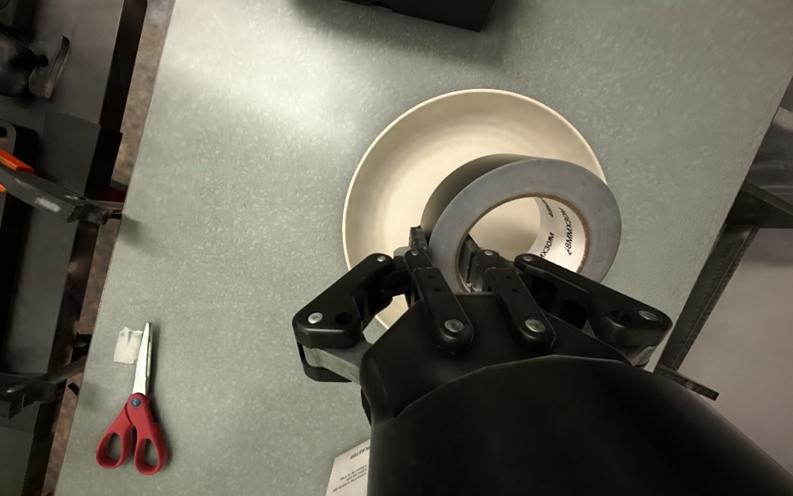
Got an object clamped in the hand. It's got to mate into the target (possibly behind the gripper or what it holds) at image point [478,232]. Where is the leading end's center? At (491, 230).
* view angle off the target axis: 20 deg
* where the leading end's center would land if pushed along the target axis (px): (478, 229)
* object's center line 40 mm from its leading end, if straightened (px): (517, 232)
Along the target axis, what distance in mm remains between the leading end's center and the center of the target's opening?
Can't tell exactly from this far: probably 14 to 39 mm. A closer look would settle it.
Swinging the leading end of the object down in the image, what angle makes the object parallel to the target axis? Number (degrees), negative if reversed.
18
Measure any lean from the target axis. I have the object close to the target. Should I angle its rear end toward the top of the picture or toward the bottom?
Top
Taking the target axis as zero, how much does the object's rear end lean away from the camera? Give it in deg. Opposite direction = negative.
0
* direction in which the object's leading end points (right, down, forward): [0.00, -0.41, 0.91]
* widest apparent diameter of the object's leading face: 154 px
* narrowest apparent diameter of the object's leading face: 129 px
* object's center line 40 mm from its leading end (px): (513, 251)
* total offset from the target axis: 2.9 mm
